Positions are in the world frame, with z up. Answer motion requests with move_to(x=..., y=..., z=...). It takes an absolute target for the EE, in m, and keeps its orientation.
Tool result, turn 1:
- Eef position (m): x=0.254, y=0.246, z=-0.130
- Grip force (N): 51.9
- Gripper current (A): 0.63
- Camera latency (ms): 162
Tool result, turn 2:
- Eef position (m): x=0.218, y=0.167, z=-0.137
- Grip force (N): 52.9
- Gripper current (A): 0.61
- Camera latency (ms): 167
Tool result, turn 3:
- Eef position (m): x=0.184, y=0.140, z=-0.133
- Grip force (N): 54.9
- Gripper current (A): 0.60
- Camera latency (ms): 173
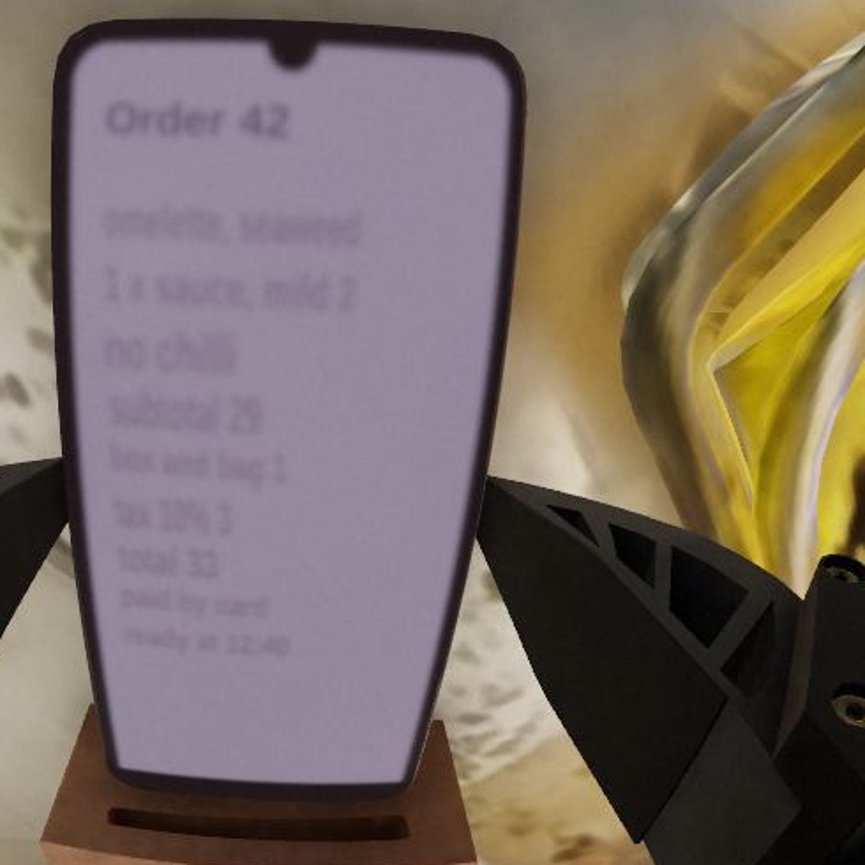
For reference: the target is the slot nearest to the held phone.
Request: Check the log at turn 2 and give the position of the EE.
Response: x=0.218, y=0.167, z=-0.137
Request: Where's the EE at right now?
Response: x=0.184, y=0.140, z=-0.133
